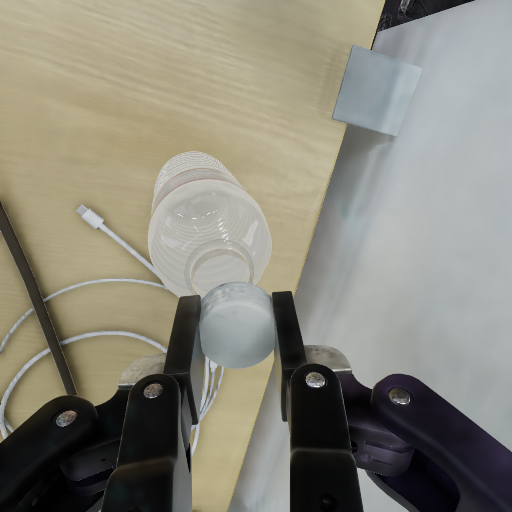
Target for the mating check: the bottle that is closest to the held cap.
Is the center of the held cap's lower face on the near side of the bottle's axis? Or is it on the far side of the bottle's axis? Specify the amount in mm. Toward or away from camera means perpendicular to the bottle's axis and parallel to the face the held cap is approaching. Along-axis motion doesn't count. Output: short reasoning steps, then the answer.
Leading end at (237, 317), bottle at (220, 276)
Gap along the axis ≈ 31.7 mm
Pushed straight on, it lands at (225, 279)
Its miss has a component of 4.5 px to the far side
Scale that way ≈ 2.09 px/mm
Offset = 4.5 / 2.09 = 2.2 mm
So: 2.2 mm to the far side
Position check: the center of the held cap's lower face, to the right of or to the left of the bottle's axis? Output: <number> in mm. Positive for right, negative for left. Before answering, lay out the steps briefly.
Leading end at (237, 317), bottle at (220, 276)
Gap along the axis ≈ 31.7 mm
Pushed straight on, it lands at (225, 279)
Its miss has a component of 3.3 px right
Scale that way ≈ 2.34 px/mm
Offset = 3.3 / 2.34 = 1.4 mm
So: 1.4
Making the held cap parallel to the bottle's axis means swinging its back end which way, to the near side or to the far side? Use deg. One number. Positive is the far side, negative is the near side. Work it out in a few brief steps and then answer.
If it were straight, the held cap would be seen about 33° from end-on
It's seen about 31° from end-on
Its back end leans 33 - 31 = 2° to the near side, so its leading end points to the far side
So: 2
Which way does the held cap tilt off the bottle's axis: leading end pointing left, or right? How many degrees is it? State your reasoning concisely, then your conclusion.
Leading end at (237, 317)
10 mm back along its center line: (237, 333)
If it were straight, that would be at (242, 333)
The difference has a component of 4.8 px left
At about 3.04 px/mm, that's 4.8 / 3.04 = 1.6 mm
Its back end leans asin(1.6 / 10) = 9° that way, so its leading end points right
So: 9° right
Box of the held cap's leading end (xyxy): [196, 281, 277, 351]
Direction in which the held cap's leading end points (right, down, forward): [-0.05, -0.38, 0.92]
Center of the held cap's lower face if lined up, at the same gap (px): (232, 313)
